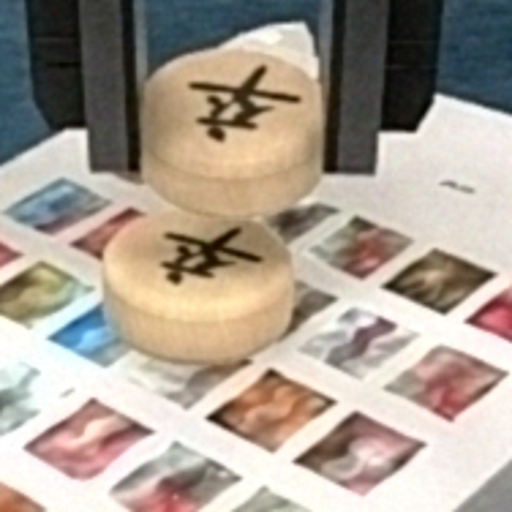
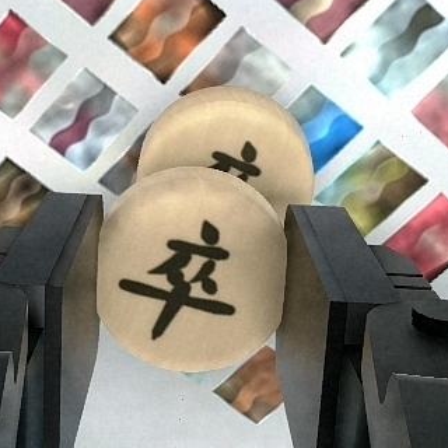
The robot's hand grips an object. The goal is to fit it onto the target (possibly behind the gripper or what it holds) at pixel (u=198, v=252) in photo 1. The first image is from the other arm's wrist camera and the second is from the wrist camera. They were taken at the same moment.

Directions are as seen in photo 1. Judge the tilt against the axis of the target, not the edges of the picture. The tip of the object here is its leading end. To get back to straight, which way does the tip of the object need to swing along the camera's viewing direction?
Toward the camera
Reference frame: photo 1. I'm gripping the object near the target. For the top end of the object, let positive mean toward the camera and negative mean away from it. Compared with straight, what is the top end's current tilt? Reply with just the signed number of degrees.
10
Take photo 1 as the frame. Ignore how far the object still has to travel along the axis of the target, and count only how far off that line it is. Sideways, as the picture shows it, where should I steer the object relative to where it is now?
Further left
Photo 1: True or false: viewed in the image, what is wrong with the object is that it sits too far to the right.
True
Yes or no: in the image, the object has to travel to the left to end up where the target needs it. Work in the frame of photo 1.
Yes
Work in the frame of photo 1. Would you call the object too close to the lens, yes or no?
No
